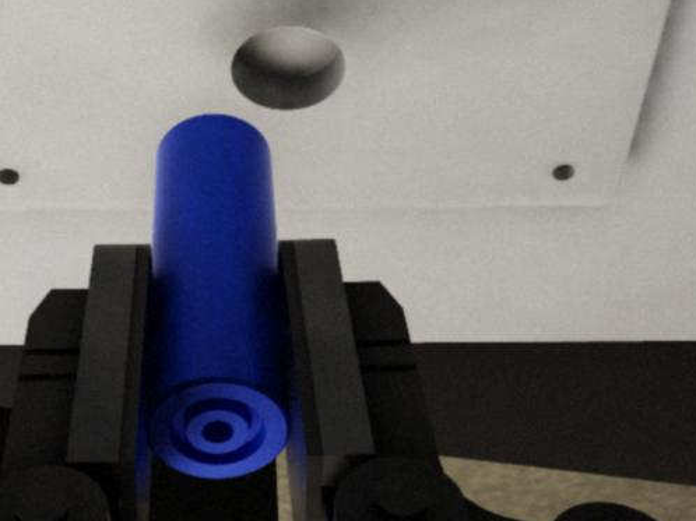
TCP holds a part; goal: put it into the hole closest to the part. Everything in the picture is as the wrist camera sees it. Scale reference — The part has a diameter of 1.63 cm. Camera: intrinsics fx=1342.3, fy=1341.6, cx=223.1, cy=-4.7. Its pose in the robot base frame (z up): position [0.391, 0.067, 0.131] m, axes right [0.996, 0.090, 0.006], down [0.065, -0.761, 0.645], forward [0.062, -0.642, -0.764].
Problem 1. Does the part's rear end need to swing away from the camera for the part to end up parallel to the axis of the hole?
Yes

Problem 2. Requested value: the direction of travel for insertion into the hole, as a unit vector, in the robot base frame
[0.00, 0.00, -1.00]

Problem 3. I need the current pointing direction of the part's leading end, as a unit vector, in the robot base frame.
[0.00, -0.16, -0.99]

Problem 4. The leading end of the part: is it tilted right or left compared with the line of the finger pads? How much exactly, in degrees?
1 degree right

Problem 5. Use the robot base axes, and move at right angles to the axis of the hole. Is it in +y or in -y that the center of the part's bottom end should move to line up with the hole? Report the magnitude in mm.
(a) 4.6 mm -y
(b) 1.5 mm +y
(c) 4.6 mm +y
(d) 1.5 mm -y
b

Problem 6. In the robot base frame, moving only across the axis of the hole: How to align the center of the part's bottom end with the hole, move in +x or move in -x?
+x

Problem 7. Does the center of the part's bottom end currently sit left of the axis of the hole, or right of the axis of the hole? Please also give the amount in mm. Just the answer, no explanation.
11.4 mm left

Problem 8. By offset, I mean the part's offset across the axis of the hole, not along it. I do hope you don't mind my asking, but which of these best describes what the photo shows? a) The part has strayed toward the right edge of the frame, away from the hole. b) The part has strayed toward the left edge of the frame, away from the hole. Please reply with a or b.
b

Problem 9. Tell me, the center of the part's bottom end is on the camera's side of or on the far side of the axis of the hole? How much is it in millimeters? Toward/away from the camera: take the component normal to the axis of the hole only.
0.1 mm to the far side

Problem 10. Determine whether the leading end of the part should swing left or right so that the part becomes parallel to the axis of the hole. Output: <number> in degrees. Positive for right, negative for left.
+1
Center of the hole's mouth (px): [288, 69]
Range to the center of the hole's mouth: 20.3 cm
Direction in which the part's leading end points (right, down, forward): [-0.02, -0.52, 0.86]
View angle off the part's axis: 38 degrees
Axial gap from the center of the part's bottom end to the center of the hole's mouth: 17.7 mm
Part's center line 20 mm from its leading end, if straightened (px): [213, 272]
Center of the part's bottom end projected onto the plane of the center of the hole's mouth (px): [213, 72]
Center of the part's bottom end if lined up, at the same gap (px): [293, 155]
